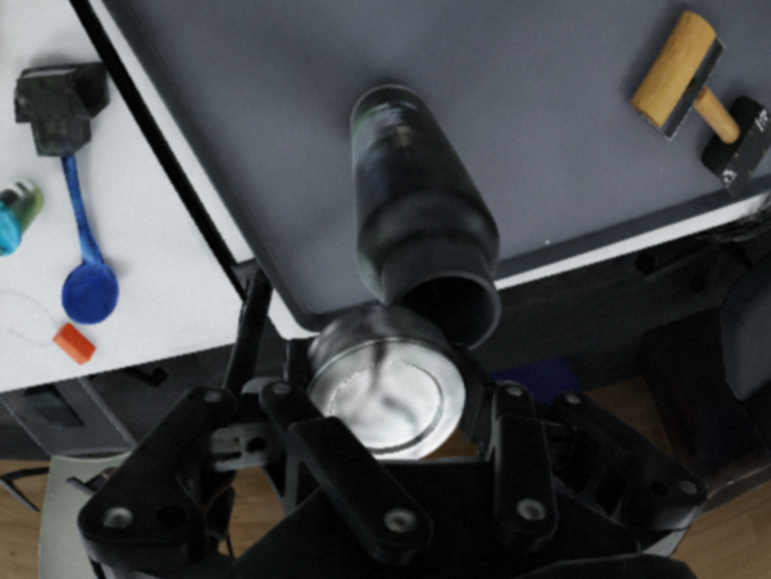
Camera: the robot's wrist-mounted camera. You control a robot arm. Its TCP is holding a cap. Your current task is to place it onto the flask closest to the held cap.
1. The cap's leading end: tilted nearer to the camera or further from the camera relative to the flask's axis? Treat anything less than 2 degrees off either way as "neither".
Further
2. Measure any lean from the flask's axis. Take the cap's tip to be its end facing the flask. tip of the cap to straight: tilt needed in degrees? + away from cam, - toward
-15°
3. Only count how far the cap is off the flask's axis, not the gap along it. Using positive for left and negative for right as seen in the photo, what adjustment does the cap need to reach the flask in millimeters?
-28.4 mm
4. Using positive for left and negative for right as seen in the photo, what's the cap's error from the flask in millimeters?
+28.4 mm
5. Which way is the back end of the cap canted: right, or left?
It's canted right.
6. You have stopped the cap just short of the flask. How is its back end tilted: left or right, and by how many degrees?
Right, 8°
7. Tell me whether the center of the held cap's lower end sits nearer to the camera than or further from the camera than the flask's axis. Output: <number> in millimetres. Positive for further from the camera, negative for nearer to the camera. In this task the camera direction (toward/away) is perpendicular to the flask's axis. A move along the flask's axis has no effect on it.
1.0
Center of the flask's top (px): (444, 318)
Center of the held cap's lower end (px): (378, 373)
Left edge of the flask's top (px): (385, 327)
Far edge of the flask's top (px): (447, 359)
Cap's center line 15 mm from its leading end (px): (384, 397)
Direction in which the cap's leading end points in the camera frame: [0.03, -0.39, 0.92]
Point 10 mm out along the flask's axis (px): (448, 336)
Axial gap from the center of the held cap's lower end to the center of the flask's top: 22.6 mm
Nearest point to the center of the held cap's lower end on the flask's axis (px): (453, 360)
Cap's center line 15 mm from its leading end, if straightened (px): (379, 405)
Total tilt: 17 degrees
